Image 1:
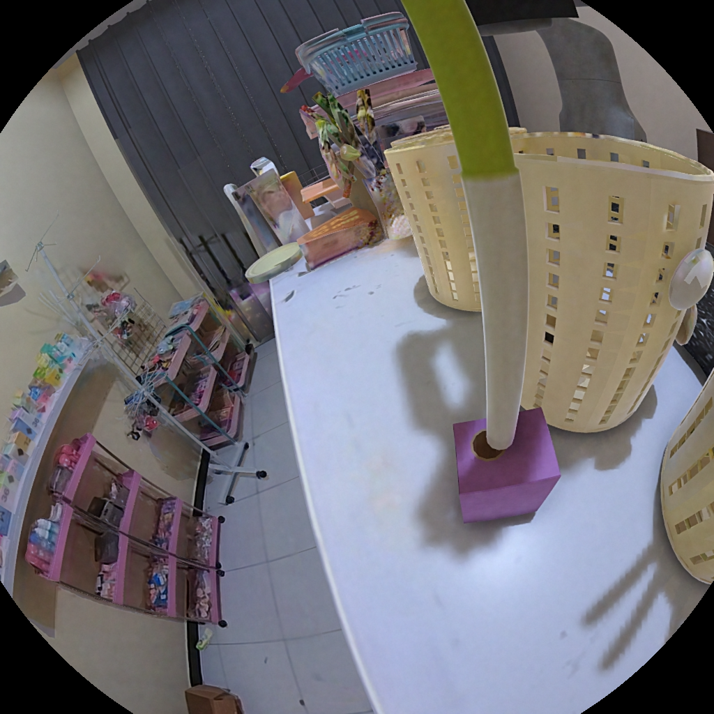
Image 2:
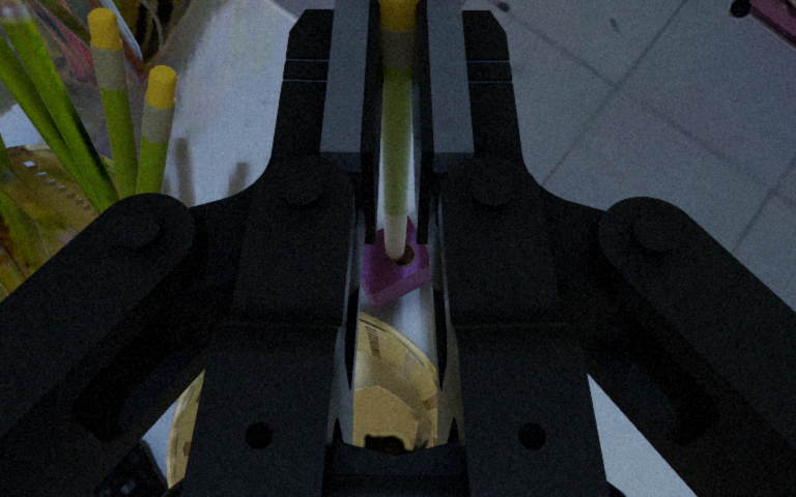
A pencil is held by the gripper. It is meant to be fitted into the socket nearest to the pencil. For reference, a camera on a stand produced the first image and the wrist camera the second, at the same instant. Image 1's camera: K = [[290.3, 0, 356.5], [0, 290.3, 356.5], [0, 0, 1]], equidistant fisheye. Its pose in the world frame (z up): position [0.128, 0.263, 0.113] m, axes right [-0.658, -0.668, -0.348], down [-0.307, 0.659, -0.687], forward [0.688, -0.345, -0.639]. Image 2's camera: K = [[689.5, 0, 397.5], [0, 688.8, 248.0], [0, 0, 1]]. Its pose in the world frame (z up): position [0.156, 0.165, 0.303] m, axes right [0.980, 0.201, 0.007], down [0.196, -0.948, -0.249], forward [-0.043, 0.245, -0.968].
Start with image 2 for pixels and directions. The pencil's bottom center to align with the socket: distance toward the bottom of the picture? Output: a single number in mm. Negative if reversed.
+0.3
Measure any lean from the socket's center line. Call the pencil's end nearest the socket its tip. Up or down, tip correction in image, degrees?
Down 2°
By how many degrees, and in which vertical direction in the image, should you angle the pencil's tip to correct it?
2° down
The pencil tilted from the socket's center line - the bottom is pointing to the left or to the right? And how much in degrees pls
0°
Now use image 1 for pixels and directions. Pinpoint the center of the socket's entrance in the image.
(488, 444)
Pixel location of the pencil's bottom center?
(499, 440)
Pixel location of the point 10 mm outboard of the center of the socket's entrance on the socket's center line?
(489, 426)
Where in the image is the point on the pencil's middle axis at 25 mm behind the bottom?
(504, 377)
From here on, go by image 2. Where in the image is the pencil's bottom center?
(394, 250)
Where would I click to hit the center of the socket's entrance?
(403, 254)
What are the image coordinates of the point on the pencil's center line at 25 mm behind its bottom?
(395, 235)
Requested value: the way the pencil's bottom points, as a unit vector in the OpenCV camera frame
[-0.01, 0.22, 0.98]
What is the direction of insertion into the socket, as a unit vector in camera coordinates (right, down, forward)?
[-0.01, 0.25, 0.97]
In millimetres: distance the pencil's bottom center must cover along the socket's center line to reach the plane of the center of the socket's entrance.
4.6 mm
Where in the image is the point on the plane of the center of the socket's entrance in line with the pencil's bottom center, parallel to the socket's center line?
(394, 253)
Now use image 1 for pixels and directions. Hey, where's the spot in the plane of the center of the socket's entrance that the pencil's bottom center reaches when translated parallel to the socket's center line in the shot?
(499, 447)
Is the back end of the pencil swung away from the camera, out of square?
Yes
